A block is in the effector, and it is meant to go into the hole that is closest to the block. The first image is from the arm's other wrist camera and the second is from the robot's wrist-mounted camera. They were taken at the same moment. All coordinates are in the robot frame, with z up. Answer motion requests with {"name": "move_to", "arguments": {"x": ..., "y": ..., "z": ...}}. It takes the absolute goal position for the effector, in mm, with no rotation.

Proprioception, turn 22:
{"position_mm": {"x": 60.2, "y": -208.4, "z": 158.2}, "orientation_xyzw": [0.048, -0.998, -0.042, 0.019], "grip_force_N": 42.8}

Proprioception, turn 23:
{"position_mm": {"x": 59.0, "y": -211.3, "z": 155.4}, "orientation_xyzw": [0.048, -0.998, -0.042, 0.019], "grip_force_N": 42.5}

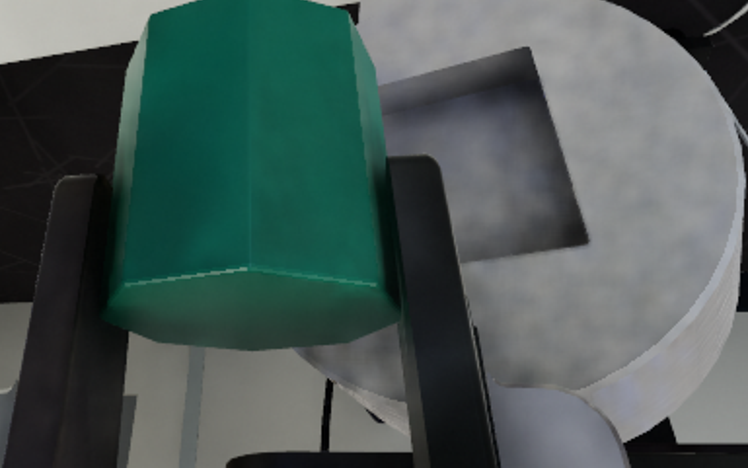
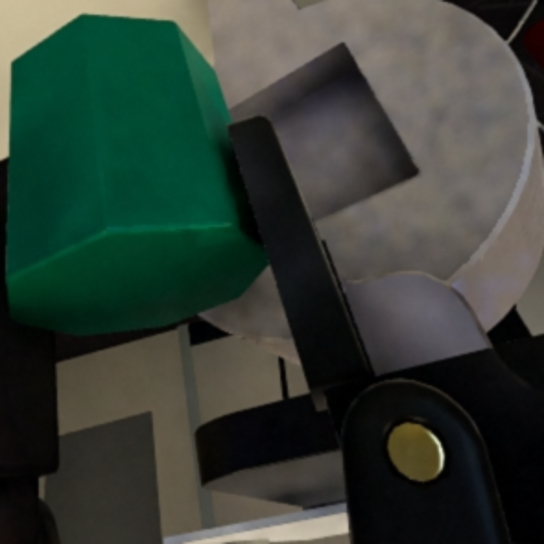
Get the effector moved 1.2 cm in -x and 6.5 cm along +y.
{"name": "move_to", "arguments": {"x": 47.0, "y": -146.3, "z": 155.4}}
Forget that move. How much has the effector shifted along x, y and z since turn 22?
{"x": -1.2, "y": -2.9, "z": -2.8}
